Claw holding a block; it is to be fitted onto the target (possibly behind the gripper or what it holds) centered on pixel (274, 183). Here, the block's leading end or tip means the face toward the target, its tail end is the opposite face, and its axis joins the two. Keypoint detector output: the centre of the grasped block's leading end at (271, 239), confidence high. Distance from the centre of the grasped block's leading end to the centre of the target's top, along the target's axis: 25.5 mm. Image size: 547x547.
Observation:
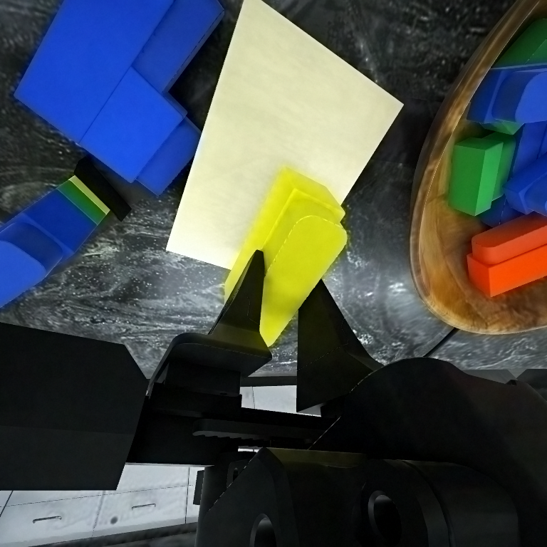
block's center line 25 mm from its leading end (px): (275, 259)
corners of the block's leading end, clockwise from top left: (283, 165), (327, 187), (262, 294), (224, 282)
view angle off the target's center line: 20°
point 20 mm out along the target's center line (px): (279, 193)
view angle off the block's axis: 30°
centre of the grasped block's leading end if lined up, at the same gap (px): (280, 196)
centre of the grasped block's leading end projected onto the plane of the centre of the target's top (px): (266, 223)
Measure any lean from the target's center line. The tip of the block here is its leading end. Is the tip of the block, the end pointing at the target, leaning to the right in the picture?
Yes
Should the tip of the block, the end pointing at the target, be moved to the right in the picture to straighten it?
No
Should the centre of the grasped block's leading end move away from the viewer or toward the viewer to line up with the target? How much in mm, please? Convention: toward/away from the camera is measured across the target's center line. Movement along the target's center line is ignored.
26.5 mm toward
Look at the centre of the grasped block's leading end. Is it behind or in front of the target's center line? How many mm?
26.5 mm behind
